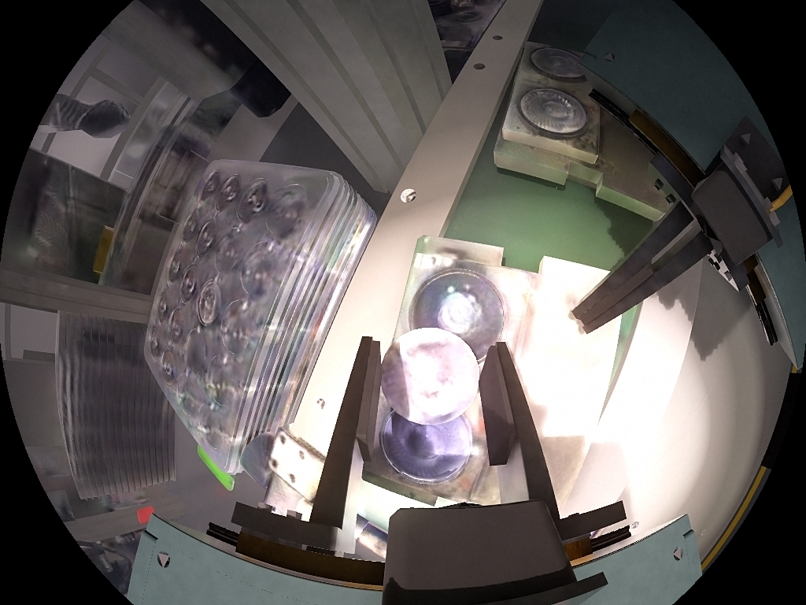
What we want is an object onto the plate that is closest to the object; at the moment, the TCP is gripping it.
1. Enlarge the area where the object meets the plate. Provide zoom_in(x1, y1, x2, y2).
zoom_in(260, 160, 700, 600)
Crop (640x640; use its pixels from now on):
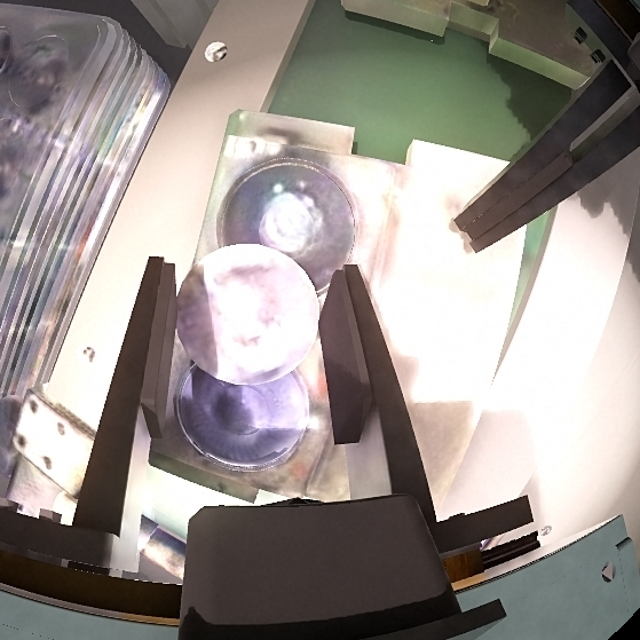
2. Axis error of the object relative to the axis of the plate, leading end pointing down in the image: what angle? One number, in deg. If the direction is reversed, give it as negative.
17
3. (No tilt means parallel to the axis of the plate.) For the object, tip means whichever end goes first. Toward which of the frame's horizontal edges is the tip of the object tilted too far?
Toward the bottom edge
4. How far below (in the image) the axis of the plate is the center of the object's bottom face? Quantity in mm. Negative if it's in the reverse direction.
-6
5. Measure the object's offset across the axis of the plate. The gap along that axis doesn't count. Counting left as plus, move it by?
-3 mm
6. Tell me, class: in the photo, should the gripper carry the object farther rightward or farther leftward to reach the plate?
It should carry it farther rightward.
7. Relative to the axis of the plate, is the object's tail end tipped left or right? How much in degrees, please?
Right, 16°
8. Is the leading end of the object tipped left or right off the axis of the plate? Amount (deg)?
Left, 16°
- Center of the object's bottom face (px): (248, 312)
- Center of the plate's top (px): (266, 325)
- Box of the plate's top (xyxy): [145, 133, 396, 502]
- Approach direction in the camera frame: [0.30, 0.15, 0.94]
